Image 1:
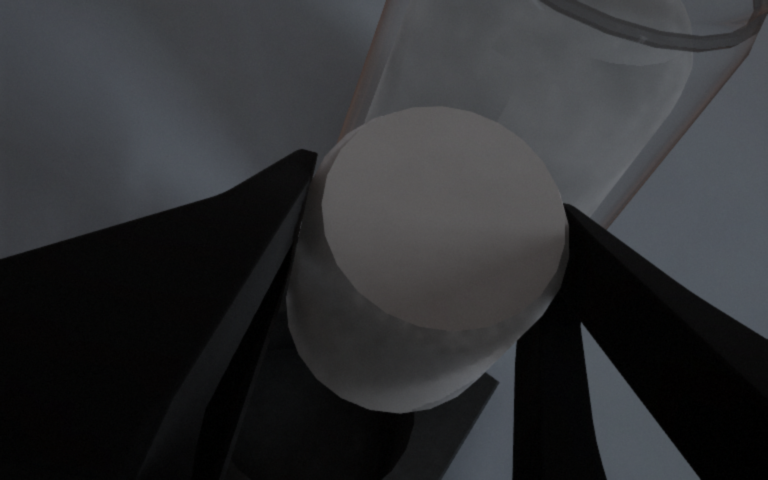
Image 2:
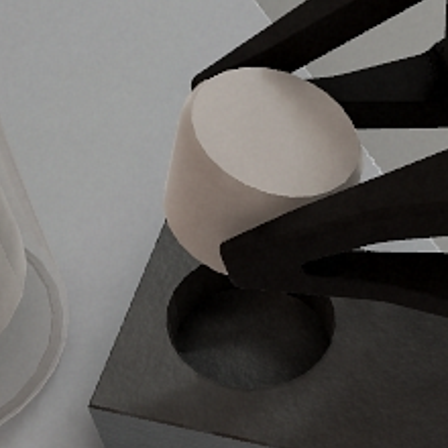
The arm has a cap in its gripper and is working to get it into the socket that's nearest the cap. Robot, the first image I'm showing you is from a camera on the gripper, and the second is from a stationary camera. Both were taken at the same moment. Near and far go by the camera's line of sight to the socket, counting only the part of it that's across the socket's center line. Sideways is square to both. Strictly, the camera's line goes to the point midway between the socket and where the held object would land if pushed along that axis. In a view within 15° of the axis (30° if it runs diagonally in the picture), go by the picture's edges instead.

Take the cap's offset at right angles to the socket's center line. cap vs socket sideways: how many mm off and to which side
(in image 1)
4.5 mm, right
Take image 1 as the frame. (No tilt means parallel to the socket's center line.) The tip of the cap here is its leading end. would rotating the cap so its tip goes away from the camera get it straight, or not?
no
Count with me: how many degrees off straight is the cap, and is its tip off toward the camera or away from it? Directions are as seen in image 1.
14 degrees, away from the camera.
